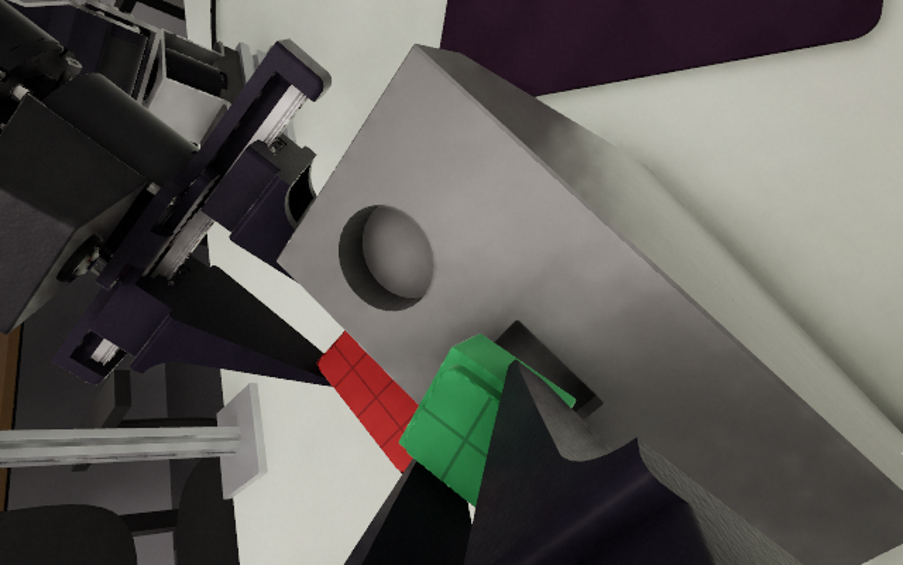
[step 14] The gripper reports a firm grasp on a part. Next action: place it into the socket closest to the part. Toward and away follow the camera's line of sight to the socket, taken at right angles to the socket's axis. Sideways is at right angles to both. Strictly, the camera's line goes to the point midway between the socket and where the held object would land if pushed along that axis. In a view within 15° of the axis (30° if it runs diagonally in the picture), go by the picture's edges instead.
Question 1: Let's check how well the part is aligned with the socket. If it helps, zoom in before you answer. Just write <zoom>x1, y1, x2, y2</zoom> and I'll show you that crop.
<zoom>380, 250, 670, 540</zoom>
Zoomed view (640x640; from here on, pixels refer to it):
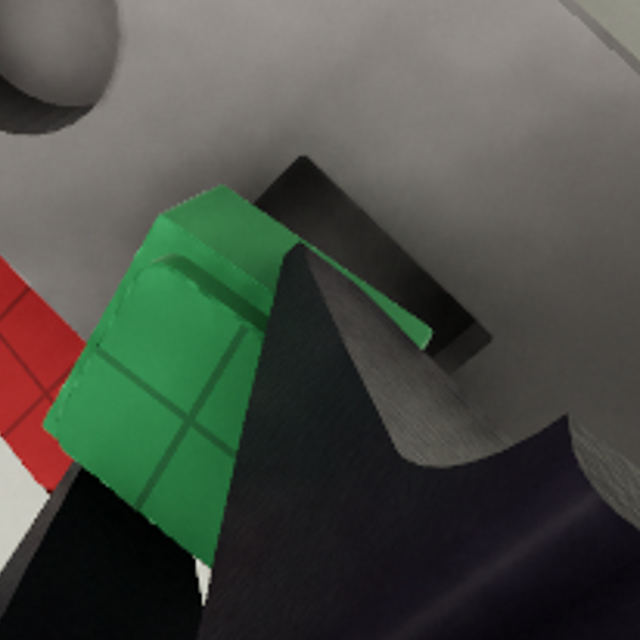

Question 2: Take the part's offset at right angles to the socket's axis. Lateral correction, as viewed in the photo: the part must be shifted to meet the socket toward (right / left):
Right

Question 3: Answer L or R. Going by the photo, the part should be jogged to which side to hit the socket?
R

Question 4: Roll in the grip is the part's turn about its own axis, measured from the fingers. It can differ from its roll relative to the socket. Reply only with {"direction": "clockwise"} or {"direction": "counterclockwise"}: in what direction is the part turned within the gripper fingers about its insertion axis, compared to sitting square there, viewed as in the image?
{"direction": "counterclockwise"}

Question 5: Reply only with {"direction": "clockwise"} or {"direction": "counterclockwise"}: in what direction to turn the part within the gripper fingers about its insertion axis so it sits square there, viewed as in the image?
{"direction": "clockwise"}

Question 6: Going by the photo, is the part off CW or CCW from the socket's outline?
It's off 13.7° CCW.

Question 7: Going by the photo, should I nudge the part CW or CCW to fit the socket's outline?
Nudge it 13.7° CW.

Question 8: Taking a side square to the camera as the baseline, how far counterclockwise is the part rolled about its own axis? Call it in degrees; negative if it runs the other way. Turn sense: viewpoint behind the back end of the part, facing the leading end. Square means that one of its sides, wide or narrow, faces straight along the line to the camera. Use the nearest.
15.0

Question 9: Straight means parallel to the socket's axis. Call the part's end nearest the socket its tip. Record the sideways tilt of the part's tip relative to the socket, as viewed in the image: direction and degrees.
Right, 5.6°

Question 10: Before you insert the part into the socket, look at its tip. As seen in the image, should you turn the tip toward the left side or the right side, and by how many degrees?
The left side, 5.6 degrees

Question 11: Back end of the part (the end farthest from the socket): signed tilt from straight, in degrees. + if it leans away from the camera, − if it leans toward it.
-8.5°

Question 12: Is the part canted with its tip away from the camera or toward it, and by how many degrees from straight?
Tip away from the camera, 8.5°

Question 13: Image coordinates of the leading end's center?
(262, 355)

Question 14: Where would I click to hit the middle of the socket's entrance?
(314, 320)

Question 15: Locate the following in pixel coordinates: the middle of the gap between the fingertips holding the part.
(228, 352)

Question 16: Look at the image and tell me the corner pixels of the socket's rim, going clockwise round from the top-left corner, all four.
(303, 152), (495, 338), (325, 477), (153, 304)

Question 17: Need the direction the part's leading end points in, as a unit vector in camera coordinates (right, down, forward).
[0.41, -0.09, 0.91]

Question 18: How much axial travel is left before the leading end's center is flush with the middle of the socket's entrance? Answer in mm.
14.2 mm

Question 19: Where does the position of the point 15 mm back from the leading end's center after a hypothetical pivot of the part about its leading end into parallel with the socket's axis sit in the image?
(220, 415)

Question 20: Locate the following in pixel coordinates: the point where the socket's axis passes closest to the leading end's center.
(282, 370)

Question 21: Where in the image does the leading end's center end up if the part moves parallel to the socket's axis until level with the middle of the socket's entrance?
(296, 306)
